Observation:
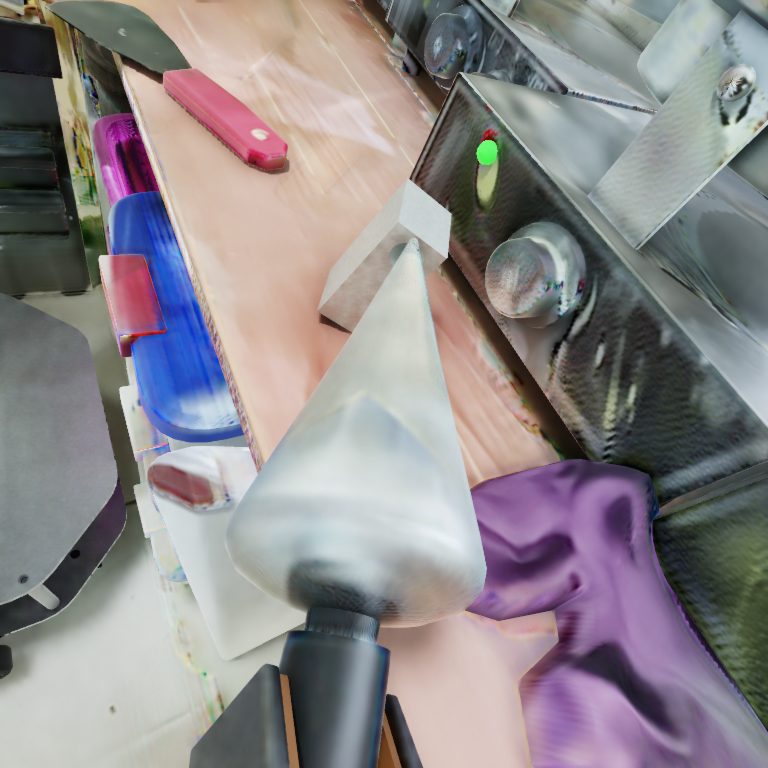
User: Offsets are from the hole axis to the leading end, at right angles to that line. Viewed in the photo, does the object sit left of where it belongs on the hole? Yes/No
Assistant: No
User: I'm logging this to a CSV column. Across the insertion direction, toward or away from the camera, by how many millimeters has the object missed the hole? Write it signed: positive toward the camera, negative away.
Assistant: 10.9
